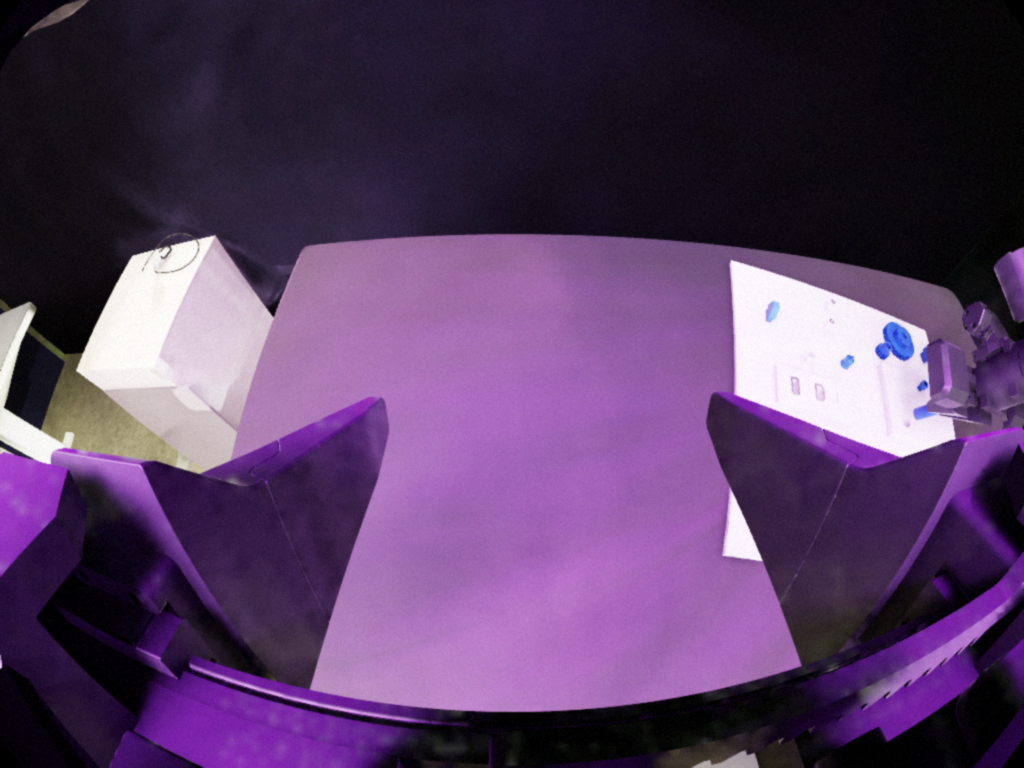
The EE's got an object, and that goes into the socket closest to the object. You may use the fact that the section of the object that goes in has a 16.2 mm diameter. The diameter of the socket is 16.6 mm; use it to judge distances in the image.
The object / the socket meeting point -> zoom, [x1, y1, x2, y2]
[870, 370, 970, 470]
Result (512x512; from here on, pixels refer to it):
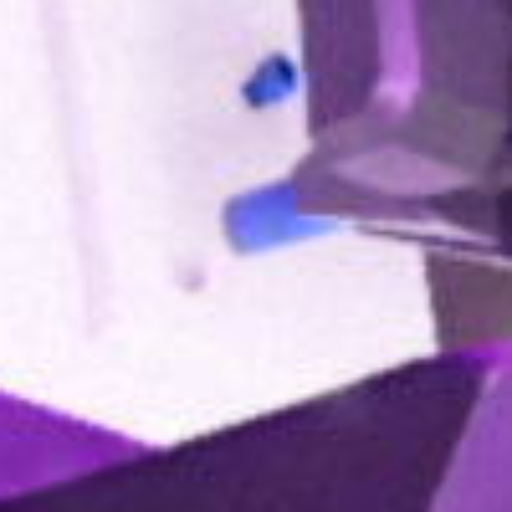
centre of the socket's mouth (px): (186, 260)
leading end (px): (239, 226)
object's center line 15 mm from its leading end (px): (280, 214)
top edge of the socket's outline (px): (172, 231)
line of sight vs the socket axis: 54 degrees
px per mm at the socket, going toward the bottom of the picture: 3.9
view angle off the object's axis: 50 degrees
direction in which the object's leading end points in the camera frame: [0.07, 0.24, 0.97]
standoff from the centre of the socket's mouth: 22.5 mm
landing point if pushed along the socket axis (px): (182, 263)
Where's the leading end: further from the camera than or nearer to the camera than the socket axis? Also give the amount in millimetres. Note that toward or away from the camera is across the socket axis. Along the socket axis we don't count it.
Unclear from this view: probably between 8.0 mm nearer and 2.0 mm further. A closer look or another angle would help.
